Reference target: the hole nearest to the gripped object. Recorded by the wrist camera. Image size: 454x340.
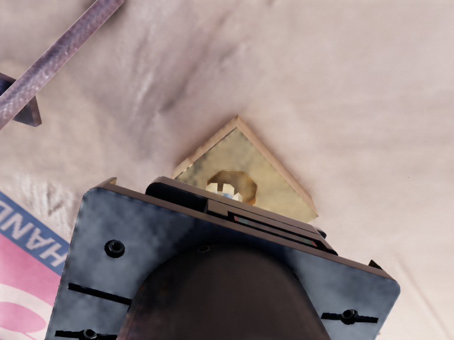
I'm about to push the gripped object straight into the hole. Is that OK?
Not yet. Move the gripped object 6.9 mm right and 7.6 mm to the near side. Then slide it straight in.

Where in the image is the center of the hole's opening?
x=231, y=192

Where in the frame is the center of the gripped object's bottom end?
x=219, y=201

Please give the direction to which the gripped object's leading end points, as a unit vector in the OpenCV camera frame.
[0.07, -0.48, 0.88]

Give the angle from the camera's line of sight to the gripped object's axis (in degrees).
36

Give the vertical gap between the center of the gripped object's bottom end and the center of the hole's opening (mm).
2.0

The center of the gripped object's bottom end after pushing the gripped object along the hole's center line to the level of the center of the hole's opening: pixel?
x=220, y=200
